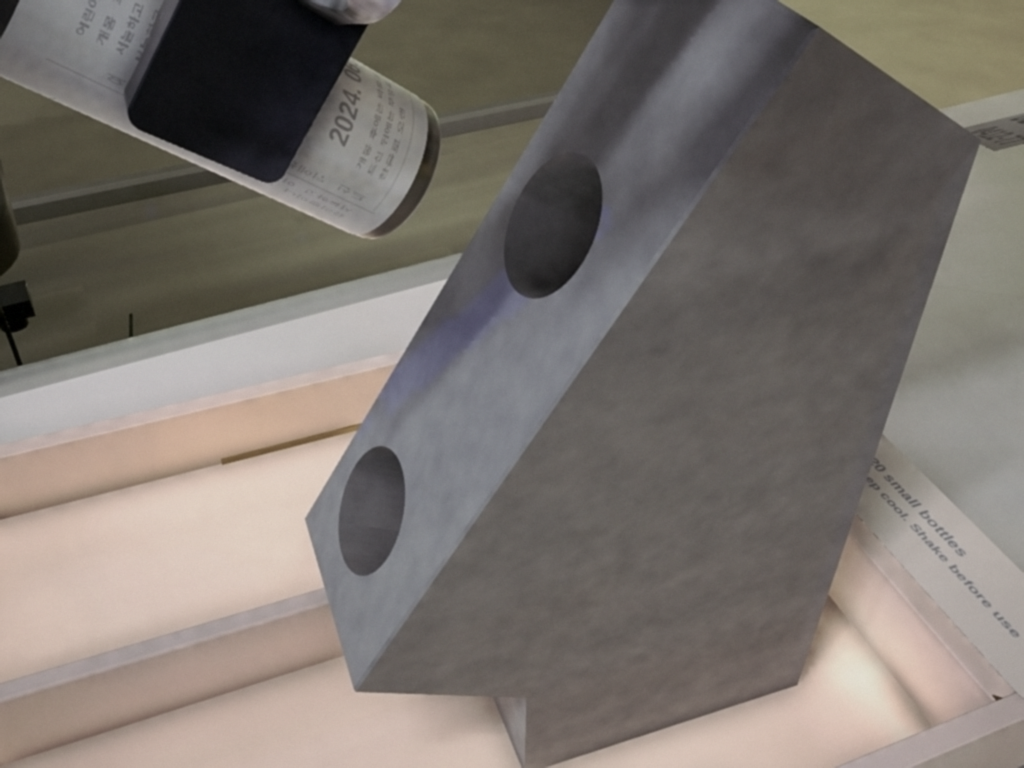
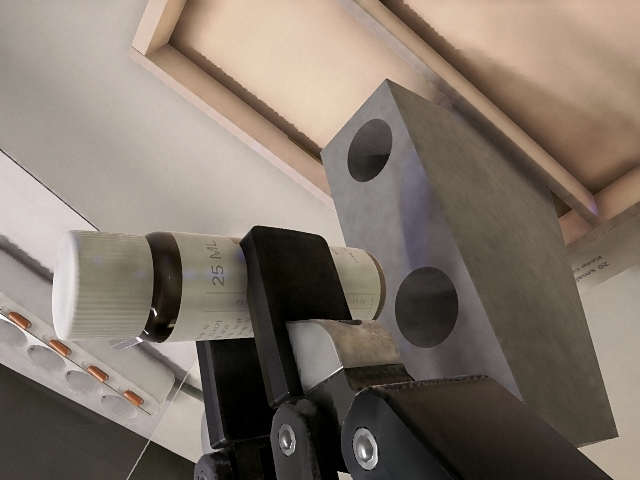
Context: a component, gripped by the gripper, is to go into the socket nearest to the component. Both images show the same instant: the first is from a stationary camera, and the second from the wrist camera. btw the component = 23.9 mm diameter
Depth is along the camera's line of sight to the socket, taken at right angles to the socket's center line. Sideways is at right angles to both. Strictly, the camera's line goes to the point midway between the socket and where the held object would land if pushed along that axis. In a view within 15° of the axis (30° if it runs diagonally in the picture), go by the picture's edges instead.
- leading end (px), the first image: [399, 173]
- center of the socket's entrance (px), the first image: [550, 225]
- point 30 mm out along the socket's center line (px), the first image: [405, 167]
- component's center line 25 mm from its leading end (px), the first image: [261, 102]
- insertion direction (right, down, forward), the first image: [0.79, 0.21, 0.58]
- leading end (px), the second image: [360, 289]
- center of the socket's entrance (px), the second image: [424, 306]
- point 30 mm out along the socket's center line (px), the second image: [356, 297]
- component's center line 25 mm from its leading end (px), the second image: [290, 288]
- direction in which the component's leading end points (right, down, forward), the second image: [0.78, 0.08, 0.62]
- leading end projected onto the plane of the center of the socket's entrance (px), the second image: [426, 298]
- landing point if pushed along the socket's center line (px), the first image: [541, 229]
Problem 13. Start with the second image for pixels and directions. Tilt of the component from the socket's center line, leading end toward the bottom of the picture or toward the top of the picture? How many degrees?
5° up
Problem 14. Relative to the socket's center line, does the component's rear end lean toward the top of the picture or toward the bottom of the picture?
down
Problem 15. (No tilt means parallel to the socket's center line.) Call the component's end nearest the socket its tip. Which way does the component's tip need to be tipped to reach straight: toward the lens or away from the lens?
Toward the lens, by 2°.
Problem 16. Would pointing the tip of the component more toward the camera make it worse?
No
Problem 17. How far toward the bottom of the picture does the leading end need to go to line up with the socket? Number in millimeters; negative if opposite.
3
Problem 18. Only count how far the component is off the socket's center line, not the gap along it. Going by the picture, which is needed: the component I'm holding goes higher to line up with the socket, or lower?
lower
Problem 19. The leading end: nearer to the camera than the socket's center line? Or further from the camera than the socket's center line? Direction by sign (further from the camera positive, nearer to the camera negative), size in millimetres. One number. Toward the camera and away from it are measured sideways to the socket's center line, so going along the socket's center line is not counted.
0
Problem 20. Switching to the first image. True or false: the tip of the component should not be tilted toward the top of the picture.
False
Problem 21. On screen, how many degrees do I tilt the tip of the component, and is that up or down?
5°, up
